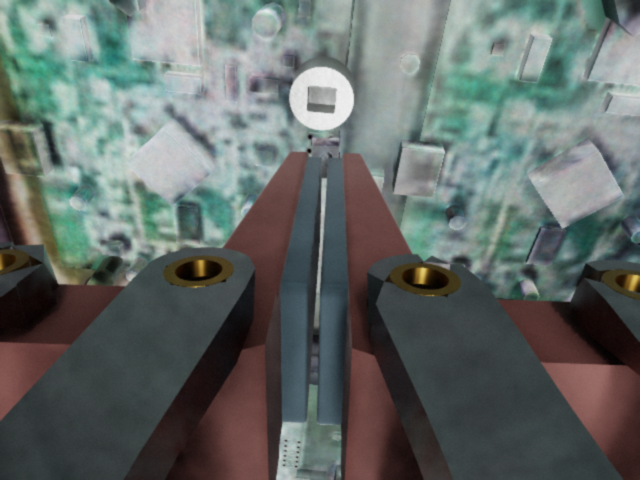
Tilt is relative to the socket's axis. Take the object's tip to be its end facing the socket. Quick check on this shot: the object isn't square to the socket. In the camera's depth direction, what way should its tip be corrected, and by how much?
Away from the camera, 9°
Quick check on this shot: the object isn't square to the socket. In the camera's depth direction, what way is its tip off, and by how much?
Toward the camera, 9°
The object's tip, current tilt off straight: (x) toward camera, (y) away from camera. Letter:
x
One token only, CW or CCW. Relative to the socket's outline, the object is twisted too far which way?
CCW
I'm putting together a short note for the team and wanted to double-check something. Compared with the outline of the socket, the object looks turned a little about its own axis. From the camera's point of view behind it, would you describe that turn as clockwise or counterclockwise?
Counterclockwise
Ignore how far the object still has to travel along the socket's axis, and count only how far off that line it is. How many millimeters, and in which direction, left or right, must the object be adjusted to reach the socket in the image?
2.5 mm, left
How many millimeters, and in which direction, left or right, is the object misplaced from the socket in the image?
2.5 mm, right
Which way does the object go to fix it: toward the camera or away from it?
Toward the camera, 3.1 mm.
